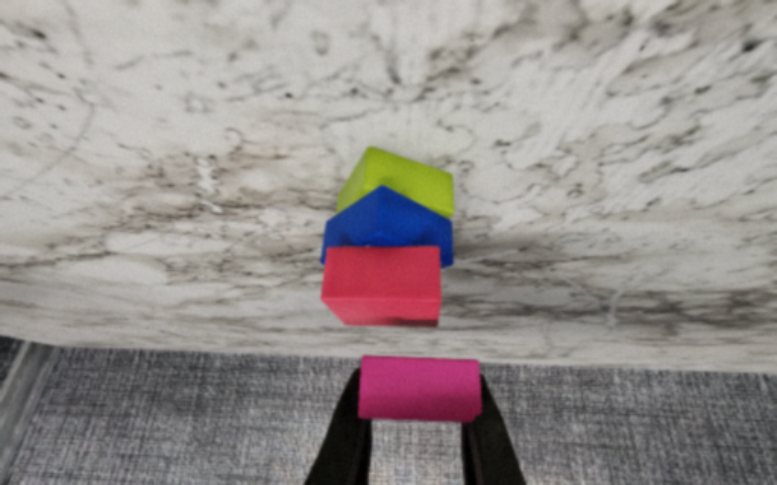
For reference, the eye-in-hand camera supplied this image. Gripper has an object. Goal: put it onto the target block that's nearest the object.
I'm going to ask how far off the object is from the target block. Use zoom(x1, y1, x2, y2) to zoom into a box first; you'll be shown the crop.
zoom(280, 185, 580, 485)
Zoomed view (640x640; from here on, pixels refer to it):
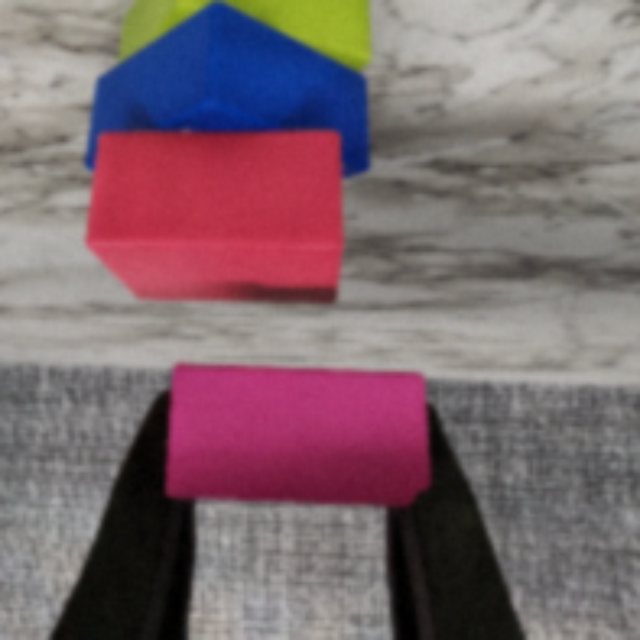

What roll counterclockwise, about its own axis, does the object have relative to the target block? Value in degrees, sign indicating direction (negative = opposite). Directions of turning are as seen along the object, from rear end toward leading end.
-6

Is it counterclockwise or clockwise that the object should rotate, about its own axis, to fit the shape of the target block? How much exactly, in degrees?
Counterclockwise, 6 degrees

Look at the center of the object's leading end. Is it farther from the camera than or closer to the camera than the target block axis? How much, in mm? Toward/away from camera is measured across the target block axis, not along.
Farther, 8.7 mm

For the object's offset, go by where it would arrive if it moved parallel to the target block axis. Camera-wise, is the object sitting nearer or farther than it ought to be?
farther

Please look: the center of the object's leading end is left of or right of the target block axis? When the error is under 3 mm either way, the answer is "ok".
Right

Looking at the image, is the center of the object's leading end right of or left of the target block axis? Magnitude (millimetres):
Right, 9.2 mm

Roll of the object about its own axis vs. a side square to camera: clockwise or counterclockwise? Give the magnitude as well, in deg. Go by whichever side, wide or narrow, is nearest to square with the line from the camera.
Clockwise, 4 degrees

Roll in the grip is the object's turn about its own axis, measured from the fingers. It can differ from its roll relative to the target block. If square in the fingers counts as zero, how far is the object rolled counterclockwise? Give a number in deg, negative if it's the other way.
-6

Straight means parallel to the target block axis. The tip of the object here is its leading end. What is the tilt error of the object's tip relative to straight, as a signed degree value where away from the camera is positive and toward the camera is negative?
-4°

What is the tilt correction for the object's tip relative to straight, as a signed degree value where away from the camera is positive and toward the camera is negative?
+4°

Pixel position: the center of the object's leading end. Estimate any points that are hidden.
[290, 374]

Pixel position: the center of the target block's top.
[224, 279]

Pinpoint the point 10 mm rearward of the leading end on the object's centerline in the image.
[289, 454]

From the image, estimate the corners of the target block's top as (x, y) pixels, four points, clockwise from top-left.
[80, 245], [345, 249], [338, 305], [135, 301]

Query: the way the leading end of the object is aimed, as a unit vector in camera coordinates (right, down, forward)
[0.04, -0.93, 0.37]

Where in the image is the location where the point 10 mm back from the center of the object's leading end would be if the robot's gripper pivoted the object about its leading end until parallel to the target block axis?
[289, 454]

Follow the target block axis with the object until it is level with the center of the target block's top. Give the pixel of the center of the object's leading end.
[290, 296]
